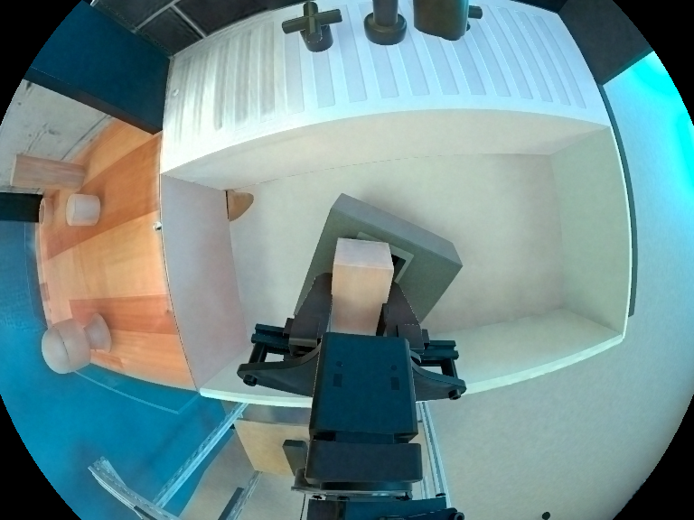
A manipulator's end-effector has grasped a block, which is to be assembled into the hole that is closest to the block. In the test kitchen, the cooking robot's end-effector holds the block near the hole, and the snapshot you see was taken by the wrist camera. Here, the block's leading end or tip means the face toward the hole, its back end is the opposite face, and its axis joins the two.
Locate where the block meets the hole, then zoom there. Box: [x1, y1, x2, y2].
[280, 180, 450, 350]
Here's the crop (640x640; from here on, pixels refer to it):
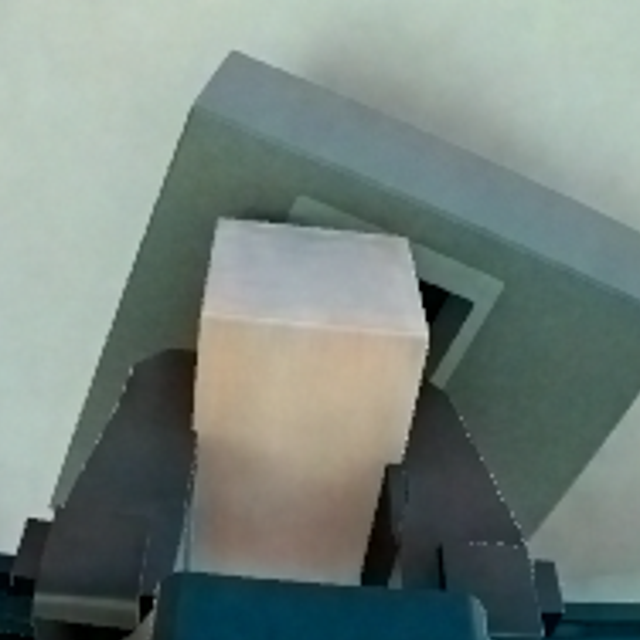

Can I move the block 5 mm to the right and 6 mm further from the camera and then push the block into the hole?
Not yet. Swing the block's back end 7 degrees to the left, pivoting on its leading end. Turn it 16 degrees clockwise, as seen from its back end. Then make that move, and guide it straight in.

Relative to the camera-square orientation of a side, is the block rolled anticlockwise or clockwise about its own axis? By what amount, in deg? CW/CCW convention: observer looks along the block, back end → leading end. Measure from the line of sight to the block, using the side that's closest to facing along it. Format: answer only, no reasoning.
clockwise, 6 degrees

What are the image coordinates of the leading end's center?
(291, 388)

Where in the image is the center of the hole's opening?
(314, 408)

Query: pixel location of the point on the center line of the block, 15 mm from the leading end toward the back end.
(290, 443)

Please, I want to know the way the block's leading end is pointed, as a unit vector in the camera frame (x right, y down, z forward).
[0.04, -0.49, 0.87]

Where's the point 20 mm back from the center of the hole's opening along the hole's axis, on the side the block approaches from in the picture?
(301, 482)

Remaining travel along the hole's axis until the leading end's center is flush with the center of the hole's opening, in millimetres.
3 mm

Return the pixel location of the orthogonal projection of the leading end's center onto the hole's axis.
(312, 419)

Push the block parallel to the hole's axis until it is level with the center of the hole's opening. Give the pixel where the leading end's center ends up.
(293, 377)
